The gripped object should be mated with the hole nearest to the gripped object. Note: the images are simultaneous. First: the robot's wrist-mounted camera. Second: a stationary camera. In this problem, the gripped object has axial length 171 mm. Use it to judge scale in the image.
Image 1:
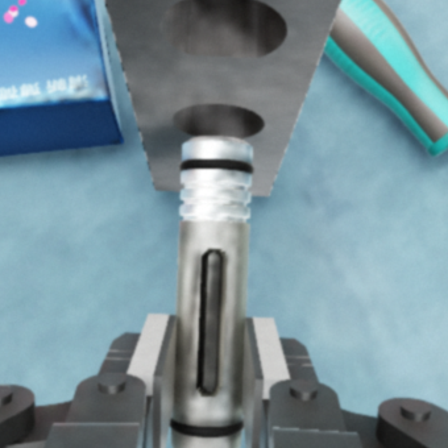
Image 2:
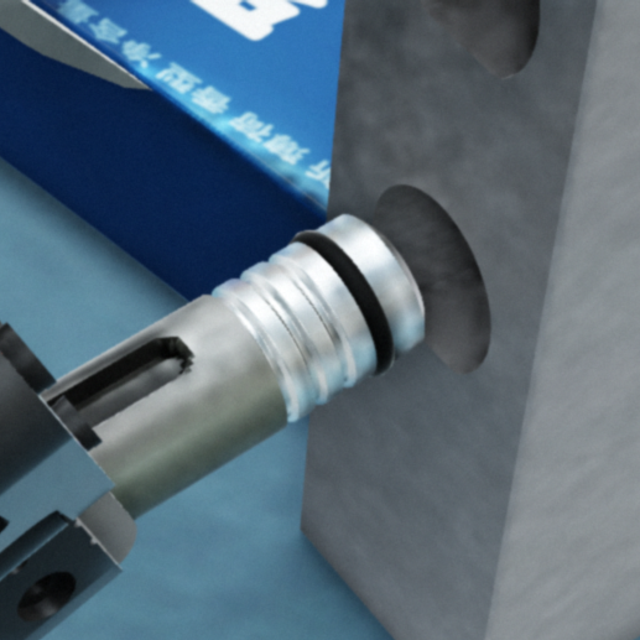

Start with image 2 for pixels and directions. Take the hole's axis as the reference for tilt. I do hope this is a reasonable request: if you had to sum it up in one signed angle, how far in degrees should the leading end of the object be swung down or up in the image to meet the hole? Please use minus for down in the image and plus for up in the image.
-7.2°
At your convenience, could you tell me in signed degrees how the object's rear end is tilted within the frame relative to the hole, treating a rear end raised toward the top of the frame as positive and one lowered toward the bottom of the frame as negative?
-7.2°
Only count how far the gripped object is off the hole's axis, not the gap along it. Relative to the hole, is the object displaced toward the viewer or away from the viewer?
Toward the viewer
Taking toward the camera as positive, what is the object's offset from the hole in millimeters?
3.1 mm
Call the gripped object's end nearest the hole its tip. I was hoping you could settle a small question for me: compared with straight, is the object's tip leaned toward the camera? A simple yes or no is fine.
Yes
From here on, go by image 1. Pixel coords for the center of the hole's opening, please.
[218, 123]
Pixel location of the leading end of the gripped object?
[217, 140]
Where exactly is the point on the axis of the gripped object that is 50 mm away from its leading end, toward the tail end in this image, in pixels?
[209, 343]
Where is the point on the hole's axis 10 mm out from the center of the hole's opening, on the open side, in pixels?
[216, 160]
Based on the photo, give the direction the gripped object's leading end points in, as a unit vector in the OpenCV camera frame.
[0.04, -1.00, 0.02]
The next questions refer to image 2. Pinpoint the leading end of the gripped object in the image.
[389, 275]
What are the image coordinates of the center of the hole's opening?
[430, 280]
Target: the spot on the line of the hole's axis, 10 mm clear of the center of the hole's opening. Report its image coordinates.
[359, 310]
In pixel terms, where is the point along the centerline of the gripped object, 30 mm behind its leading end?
[168, 406]
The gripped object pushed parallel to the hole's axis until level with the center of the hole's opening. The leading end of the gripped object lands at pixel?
[433, 256]
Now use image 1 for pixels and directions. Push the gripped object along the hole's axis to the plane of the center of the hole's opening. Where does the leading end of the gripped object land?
[218, 117]
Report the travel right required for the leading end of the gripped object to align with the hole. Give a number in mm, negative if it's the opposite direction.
-0.1
